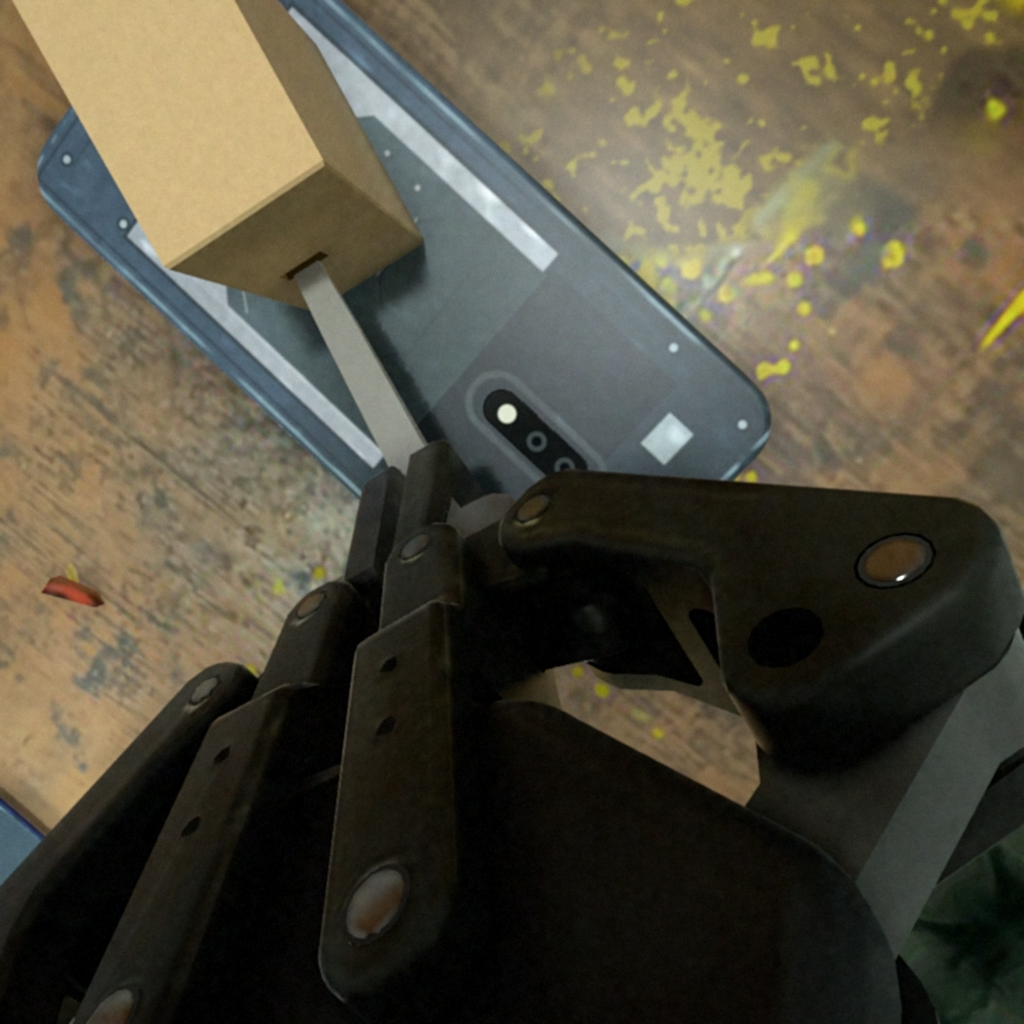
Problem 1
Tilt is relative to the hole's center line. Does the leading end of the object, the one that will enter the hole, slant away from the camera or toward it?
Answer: away

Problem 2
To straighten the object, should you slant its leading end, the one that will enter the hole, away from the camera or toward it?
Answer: toward
